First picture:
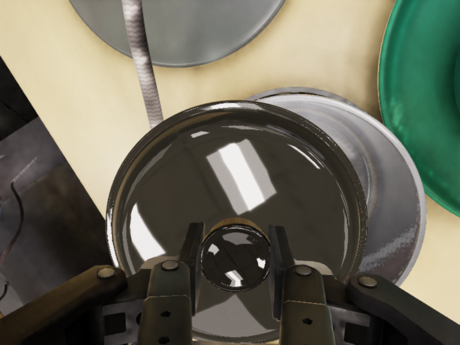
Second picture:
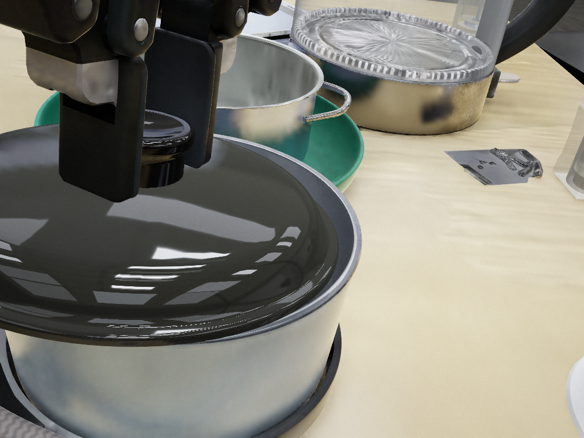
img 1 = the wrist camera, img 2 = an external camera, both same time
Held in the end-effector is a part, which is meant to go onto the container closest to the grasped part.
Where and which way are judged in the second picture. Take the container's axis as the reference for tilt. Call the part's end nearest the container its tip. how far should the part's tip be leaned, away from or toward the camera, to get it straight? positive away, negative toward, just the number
+7°
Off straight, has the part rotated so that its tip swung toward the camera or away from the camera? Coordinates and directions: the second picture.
Toward the camera
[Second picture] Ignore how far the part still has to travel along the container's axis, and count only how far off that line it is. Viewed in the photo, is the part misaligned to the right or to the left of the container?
Left
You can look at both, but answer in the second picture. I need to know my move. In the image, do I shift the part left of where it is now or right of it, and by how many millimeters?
Right of it, 14.5 mm
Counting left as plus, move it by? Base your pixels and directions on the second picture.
-14.5 mm
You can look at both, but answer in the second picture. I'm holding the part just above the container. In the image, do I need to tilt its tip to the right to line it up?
Yes
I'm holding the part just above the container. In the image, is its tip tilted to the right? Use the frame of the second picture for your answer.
No
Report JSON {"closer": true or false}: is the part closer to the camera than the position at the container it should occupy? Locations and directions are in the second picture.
{"closer": true}
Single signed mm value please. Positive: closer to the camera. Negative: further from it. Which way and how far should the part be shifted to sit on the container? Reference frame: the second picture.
-21.6
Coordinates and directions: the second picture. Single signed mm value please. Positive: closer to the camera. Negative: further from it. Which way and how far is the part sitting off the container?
21.6
